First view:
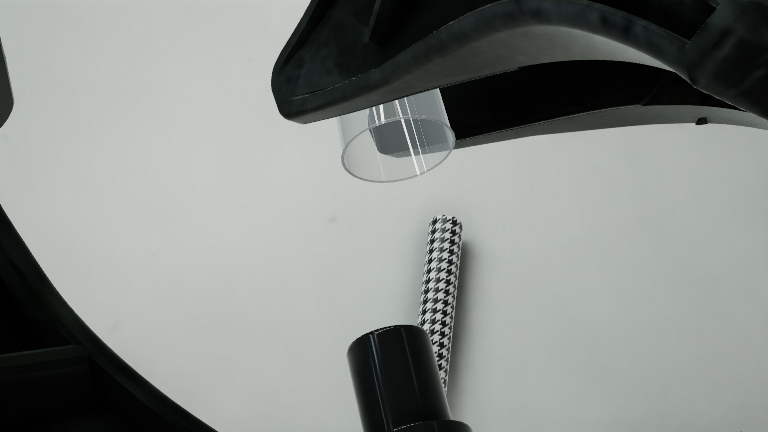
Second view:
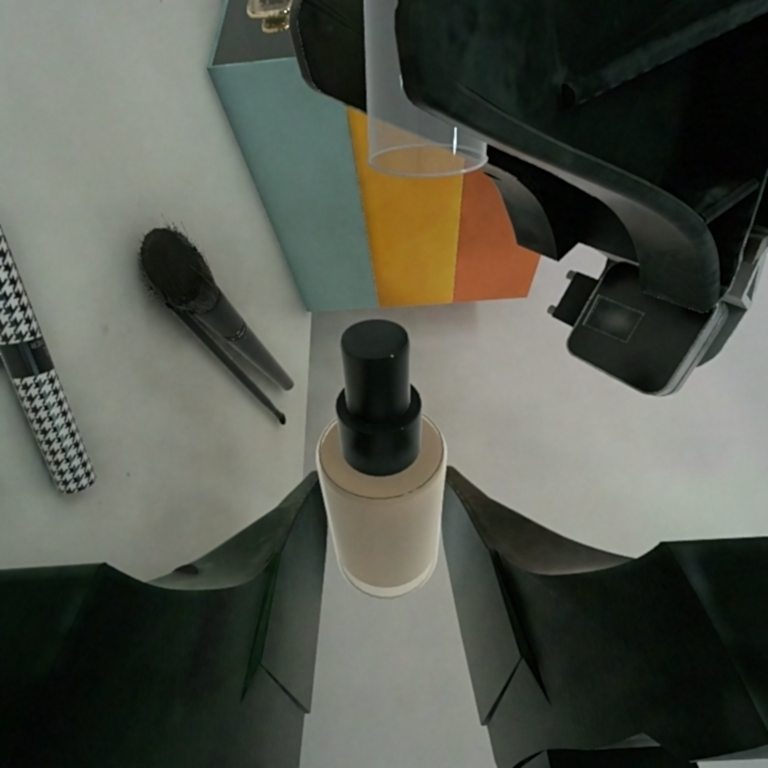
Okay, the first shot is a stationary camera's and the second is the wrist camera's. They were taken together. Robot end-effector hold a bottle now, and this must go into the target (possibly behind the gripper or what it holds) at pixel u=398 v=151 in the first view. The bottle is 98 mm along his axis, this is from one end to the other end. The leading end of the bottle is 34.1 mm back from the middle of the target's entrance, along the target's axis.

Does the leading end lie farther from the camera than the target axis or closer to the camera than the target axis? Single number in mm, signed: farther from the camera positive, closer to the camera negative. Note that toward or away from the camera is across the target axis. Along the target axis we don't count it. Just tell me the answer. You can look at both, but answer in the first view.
10.1
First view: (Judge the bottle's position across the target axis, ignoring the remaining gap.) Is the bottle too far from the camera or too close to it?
Too far from the camera, by 10.1 mm.
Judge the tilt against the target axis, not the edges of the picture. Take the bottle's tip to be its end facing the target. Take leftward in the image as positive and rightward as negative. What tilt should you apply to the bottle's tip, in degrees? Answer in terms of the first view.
-2°
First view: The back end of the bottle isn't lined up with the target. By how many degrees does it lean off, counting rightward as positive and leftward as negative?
+2°
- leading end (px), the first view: x=386, y=341
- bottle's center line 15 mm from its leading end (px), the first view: x=404, y=415
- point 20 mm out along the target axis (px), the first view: x=419, y=240
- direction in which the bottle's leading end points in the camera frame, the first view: [-0.22, -0.85, 0.48]
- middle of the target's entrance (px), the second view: x=426, y=160
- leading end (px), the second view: x=374, y=336
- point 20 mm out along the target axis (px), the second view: x=424, y=259
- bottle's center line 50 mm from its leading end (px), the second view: x=382, y=471
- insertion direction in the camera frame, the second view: [-0.04, -0.76, -0.64]
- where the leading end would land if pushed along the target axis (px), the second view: x=364, y=175
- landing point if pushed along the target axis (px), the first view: x=354, y=188
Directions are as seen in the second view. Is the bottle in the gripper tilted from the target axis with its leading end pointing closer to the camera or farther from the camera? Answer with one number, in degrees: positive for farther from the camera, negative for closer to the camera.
-2
